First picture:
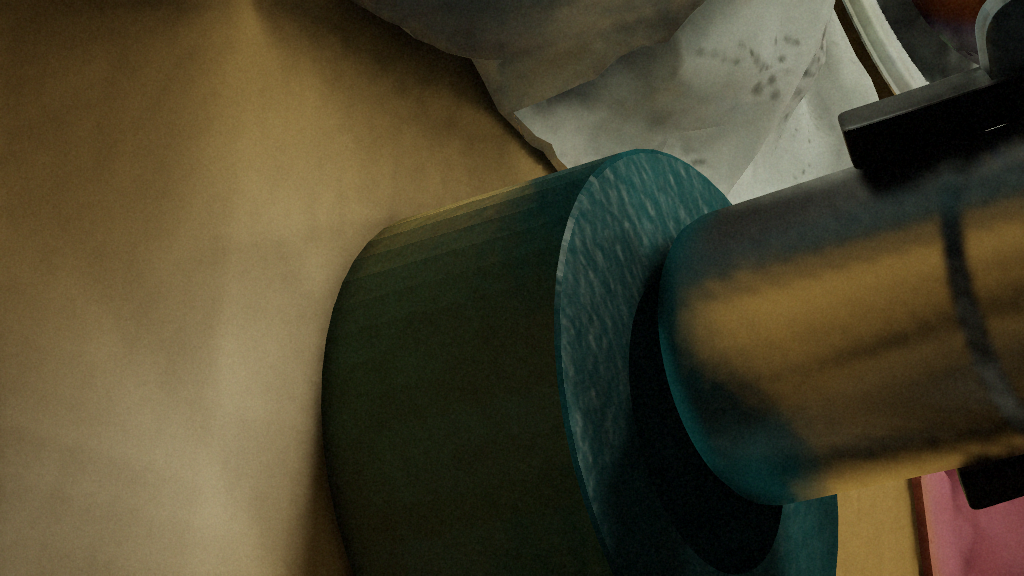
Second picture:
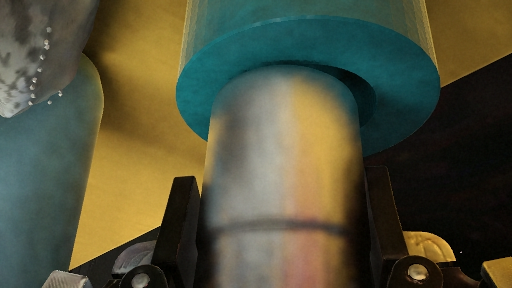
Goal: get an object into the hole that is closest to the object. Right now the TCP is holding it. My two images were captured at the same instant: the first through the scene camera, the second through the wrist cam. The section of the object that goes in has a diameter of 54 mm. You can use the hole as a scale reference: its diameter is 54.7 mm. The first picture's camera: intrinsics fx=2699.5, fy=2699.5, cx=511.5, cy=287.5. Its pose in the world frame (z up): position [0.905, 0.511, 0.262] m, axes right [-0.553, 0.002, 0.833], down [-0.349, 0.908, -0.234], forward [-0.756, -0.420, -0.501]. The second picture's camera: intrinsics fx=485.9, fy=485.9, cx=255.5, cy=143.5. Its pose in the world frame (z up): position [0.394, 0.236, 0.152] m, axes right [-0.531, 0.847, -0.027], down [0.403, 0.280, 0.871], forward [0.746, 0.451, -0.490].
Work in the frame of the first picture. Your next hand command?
Move the object 9 mm toward the bottom of the picture and 6 mm to the near side. Then slide it straight in.
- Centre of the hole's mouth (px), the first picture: (709, 420)
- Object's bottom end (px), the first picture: (722, 364)
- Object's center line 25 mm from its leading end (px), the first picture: (848, 331)
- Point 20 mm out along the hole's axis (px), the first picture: (810, 396)
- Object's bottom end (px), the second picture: (284, 103)
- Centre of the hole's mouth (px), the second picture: (304, 108)
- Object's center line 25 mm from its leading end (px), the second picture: (283, 163)
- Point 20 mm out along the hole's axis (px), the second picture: (306, 154)
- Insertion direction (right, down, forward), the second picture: [0.03, -0.87, 0.49]
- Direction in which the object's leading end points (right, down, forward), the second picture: [0.04, -0.87, 0.50]
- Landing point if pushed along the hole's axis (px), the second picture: (284, 98)
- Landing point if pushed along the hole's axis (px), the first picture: (711, 367)
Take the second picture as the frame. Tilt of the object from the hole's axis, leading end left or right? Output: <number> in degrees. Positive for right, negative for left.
1
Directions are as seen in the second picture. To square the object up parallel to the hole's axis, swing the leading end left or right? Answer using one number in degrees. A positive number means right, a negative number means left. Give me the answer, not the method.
-1
